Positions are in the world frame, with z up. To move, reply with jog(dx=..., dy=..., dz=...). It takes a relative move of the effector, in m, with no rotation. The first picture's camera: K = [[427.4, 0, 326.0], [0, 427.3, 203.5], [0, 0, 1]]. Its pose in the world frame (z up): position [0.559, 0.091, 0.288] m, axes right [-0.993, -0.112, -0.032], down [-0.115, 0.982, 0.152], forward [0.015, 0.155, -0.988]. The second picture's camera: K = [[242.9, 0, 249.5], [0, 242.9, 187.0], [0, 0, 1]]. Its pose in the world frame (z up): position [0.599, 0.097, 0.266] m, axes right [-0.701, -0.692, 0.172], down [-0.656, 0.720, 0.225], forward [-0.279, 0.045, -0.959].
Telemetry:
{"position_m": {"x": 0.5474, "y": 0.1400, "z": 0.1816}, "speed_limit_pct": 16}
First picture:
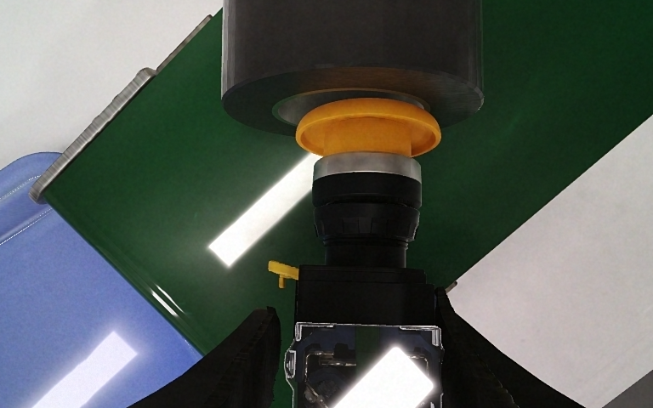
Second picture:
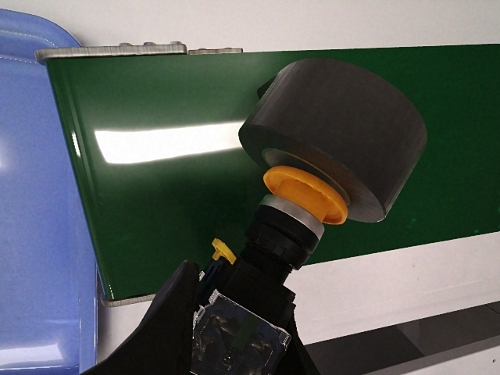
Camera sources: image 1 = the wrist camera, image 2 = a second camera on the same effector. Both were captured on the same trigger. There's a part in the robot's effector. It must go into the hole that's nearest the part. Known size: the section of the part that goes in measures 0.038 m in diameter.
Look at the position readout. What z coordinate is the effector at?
0.1816

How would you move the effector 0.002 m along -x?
jog(dx=-0.0020, dy=0.0000, dz=0.0000)
